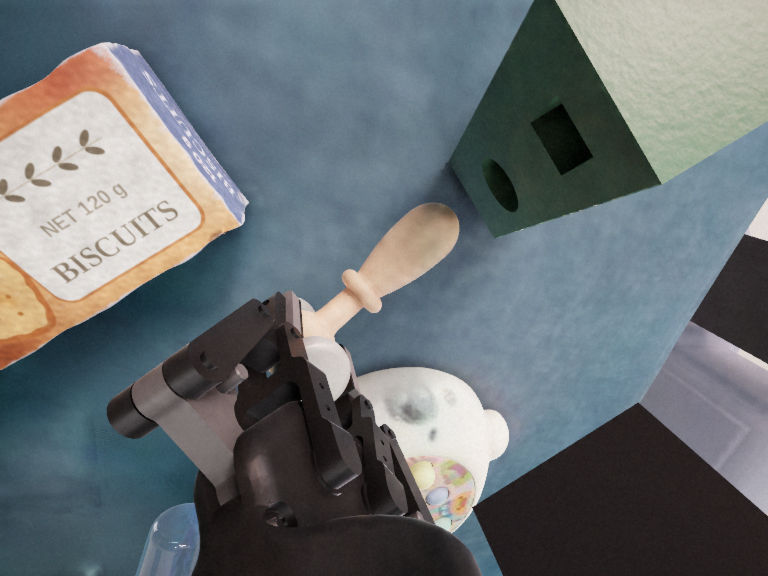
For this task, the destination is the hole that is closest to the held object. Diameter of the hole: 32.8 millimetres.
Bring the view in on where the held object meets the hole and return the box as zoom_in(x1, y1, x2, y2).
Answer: zoom_in(240, 50, 590, 400)
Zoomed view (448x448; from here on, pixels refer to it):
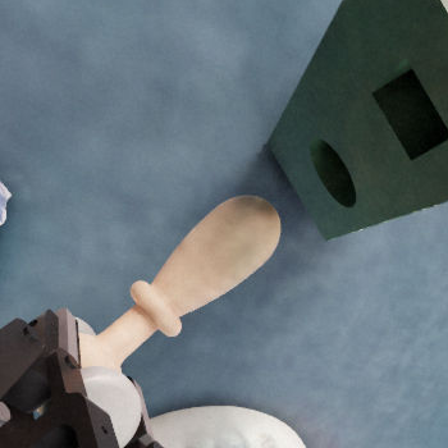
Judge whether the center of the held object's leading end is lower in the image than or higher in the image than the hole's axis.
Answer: higher
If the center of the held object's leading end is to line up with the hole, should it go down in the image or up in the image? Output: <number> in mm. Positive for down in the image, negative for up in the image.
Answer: 1.0
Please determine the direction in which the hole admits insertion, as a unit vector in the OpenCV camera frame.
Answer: [0.86, -0.52, -0.03]
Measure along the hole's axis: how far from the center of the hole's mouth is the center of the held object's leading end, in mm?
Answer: 28.1 mm
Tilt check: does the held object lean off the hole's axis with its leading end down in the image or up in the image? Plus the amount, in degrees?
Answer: 9 deg up
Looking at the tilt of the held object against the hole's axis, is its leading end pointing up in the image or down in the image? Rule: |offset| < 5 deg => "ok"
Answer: up
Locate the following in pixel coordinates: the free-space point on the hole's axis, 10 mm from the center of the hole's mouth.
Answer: (311, 186)
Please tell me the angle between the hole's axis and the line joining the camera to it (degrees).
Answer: 70
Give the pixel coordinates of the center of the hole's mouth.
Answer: (332, 173)
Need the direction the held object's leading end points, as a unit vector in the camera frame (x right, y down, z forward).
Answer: [0.75, -0.65, 0.13]
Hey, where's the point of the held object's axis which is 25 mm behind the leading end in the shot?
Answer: (228, 244)
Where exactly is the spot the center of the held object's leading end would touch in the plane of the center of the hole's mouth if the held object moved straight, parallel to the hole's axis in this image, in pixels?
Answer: (327, 173)
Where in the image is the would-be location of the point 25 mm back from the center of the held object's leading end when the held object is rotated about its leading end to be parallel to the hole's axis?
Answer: (221, 238)
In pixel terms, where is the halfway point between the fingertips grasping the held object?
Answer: (84, 368)
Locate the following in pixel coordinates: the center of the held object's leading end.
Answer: (271, 208)
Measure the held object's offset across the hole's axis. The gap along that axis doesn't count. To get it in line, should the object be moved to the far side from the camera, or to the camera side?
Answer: To the camera side, 4.6 mm.
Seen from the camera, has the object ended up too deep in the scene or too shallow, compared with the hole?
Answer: Too deep
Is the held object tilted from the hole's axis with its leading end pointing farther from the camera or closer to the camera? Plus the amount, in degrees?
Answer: 10 deg farther
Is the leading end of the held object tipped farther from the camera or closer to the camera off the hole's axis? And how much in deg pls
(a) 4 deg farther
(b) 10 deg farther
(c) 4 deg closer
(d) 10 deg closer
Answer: b
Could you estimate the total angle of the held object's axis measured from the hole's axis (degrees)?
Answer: 14
